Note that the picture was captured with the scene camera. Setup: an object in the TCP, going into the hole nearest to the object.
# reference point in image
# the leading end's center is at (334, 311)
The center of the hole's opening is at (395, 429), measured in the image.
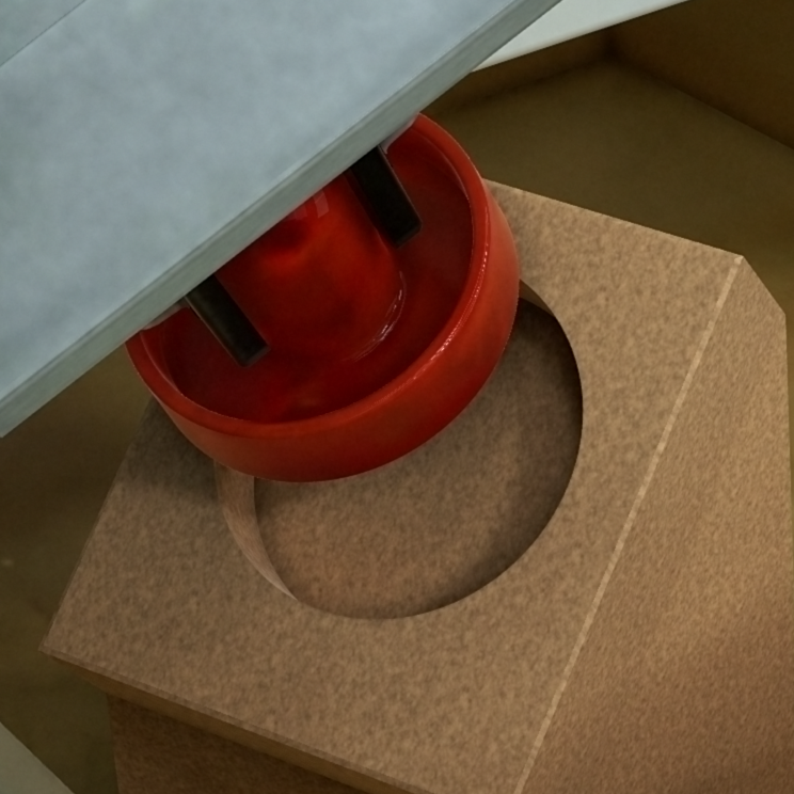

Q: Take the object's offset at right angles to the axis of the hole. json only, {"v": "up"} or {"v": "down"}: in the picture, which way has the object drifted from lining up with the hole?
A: {"v": "up"}

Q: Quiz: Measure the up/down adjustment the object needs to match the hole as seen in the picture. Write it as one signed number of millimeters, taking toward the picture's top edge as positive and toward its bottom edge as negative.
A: -20.9 mm

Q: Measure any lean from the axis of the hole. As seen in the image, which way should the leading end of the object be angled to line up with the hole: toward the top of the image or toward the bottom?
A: top

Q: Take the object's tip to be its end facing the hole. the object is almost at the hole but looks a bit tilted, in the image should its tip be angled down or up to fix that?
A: its tip should be angled up.

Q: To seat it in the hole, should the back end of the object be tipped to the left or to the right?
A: left

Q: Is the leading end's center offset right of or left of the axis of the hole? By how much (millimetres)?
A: Left, 8.1 mm
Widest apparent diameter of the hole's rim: 392 px
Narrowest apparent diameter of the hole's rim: 345 px
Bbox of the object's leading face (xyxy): [152, 144, 521, 485]
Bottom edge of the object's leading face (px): (322, 485)
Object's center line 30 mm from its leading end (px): (282, 234)
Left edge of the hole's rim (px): (213, 450)
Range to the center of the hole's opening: 72.1 cm
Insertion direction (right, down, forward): [0.31, 0.35, 0.88]
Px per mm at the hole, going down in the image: 4.9
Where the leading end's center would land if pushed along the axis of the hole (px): (357, 333)
